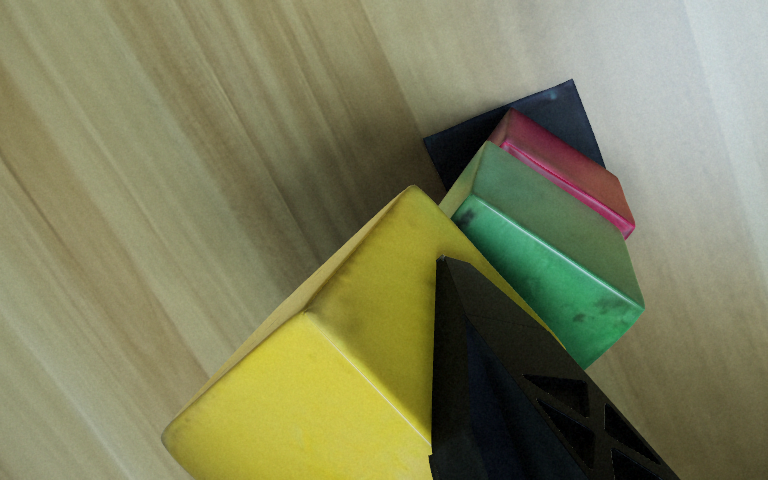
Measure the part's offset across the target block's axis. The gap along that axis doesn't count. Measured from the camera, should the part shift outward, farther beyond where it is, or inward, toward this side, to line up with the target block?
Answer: Outward

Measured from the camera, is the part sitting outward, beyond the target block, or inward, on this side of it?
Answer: Inward

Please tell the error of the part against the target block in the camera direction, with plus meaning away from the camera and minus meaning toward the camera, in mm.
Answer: -2.9 mm

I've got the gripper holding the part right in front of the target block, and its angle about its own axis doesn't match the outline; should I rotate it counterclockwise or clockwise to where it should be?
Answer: Rotate it 13° counterclockwise.

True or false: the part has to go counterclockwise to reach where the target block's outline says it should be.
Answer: True.

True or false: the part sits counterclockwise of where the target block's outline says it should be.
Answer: False.

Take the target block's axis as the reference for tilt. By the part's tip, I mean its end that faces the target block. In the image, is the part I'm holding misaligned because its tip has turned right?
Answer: Yes

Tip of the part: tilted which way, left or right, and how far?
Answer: 6° to the right

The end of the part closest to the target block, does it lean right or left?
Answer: It leans right.

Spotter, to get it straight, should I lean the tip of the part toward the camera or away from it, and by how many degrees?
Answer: Away from the camera, 3°

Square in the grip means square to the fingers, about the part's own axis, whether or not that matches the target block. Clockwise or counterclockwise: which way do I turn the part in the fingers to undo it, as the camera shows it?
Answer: counterclockwise

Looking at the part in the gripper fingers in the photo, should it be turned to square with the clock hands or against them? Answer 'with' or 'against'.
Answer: against

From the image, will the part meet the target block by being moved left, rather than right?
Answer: No

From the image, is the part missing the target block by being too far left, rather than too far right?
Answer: Yes

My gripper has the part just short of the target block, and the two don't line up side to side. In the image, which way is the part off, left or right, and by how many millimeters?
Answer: Left, 14.4 mm
